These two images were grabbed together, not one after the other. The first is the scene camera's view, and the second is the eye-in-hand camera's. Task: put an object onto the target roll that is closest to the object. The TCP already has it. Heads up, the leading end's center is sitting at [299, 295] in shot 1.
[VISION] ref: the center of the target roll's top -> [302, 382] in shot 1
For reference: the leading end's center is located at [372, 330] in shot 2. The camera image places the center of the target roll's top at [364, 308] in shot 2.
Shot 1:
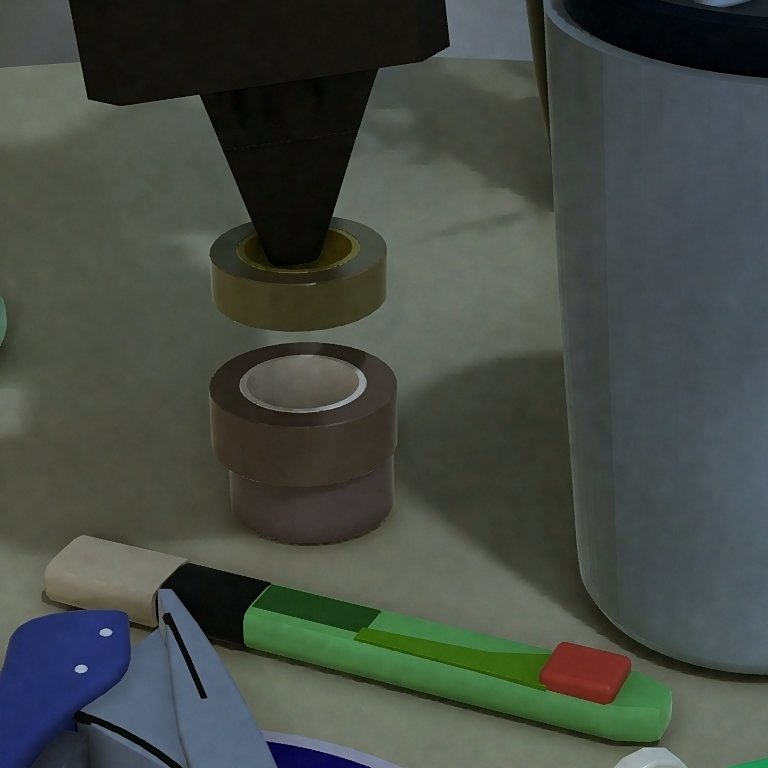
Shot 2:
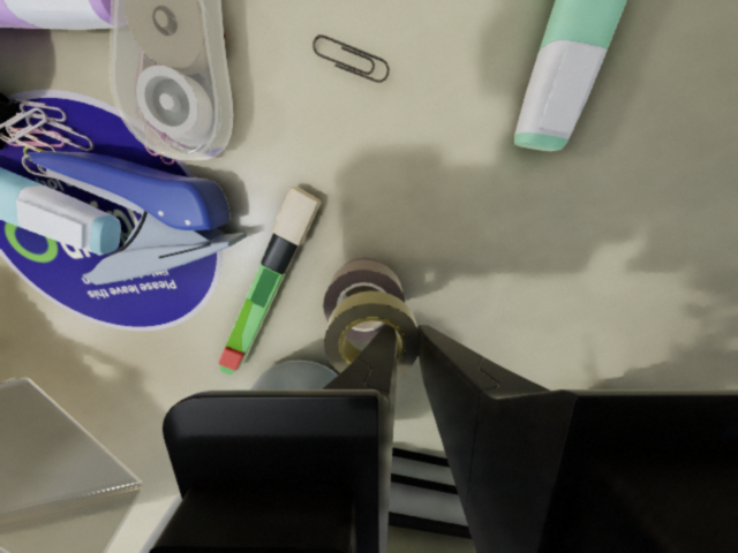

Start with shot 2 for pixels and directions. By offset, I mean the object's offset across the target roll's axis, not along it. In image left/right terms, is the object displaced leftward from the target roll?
No
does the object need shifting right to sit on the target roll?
no
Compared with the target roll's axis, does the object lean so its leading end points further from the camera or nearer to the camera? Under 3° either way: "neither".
neither
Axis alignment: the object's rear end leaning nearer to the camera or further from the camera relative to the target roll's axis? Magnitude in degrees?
Nearer, 0.5°
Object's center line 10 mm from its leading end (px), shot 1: [298, 252]
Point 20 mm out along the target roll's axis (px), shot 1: [300, 299]
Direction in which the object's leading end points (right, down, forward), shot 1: [0.02, 0.89, 0.45]
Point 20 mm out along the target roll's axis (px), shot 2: [363, 331]
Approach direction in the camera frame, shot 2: [0.00, -0.38, 0.92]
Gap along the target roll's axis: 19.3 mm
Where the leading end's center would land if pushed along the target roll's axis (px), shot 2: [371, 308]
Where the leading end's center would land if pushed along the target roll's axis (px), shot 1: [302, 374]
